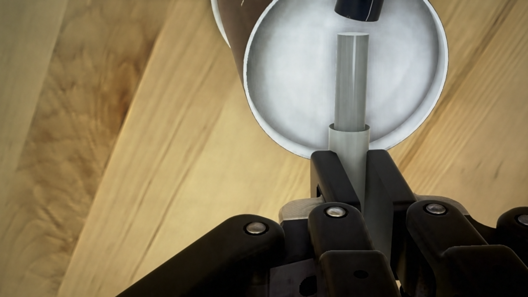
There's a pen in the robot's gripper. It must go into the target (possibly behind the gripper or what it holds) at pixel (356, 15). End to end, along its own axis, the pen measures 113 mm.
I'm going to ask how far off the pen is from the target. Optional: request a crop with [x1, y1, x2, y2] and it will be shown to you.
[280, 0, 440, 160]
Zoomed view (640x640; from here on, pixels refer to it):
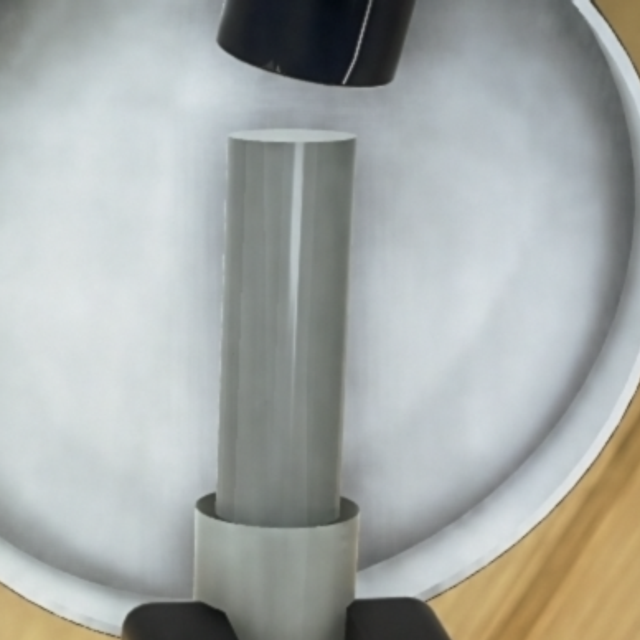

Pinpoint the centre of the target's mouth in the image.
x=304, y=61

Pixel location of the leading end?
x=291, y=135

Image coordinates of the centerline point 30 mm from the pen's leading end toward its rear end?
x=275, y=550

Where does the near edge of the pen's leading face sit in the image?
x=288, y=142

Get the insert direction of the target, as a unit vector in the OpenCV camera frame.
[0.17, -0.88, -0.45]

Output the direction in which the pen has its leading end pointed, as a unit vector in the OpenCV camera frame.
[-0.01, -0.96, -0.29]

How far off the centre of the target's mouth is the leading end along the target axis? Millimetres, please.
5.6 mm

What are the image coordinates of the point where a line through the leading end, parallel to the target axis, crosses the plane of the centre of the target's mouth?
x=311, y=56

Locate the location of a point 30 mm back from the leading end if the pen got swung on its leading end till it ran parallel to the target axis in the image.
x=195, y=520

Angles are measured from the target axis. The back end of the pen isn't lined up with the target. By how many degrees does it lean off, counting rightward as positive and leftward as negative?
+12°

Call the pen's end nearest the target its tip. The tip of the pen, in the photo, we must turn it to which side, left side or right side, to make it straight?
right

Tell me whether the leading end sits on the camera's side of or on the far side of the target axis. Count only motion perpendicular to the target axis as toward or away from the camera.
far side

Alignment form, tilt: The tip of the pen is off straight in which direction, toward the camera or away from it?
The tip is off straight by 8° away from the camera.

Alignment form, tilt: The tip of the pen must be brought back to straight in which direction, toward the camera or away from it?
The tip must be brought back 8° toward the camera.
